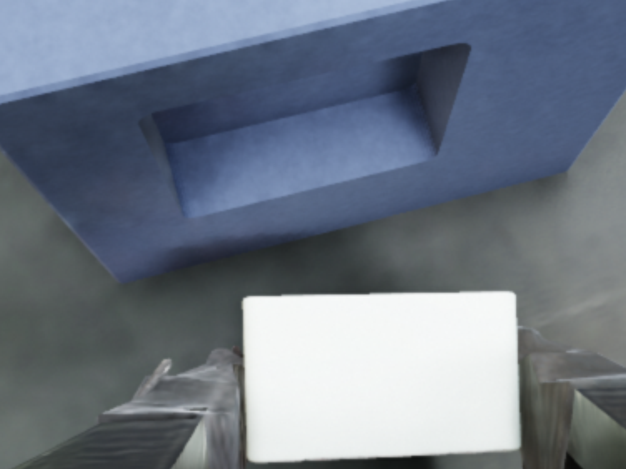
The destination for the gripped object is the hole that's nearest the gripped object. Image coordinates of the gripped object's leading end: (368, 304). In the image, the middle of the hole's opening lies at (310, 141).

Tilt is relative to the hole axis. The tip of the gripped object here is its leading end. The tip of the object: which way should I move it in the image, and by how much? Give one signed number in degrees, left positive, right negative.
13.8°
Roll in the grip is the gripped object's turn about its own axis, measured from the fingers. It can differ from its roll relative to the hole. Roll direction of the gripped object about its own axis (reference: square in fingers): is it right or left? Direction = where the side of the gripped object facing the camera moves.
right
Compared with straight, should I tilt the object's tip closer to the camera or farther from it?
Farther from the camera.
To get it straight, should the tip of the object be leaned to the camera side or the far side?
Lean it 6.0° to the far side.
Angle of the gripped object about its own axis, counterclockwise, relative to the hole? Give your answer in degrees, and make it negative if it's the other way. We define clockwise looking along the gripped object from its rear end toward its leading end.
-2.8
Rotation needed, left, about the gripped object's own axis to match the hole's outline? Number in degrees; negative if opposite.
2.8
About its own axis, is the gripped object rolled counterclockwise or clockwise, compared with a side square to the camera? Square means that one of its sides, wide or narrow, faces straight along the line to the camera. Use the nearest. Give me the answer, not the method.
clockwise
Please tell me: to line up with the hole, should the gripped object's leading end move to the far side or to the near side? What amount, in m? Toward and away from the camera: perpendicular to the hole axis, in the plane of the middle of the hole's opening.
near side, 0.0105 m
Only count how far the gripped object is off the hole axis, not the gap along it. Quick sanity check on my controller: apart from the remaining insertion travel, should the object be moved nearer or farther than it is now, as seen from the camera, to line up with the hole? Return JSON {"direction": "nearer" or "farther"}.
{"direction": "nearer"}
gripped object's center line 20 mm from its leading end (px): (372, 438)
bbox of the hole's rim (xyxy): [135, 36, 475, 220]
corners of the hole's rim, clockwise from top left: (135, 117), (475, 36), (436, 158), (184, 220)
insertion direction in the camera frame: [-0.27, -0.95, 0.14]
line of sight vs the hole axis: 69.7°
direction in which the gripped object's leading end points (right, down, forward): [-0.03, -1.00, 0.04]
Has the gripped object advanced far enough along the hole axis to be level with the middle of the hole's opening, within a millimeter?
no
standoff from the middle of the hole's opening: 0.0232 m
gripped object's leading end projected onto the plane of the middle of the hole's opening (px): (327, 161)
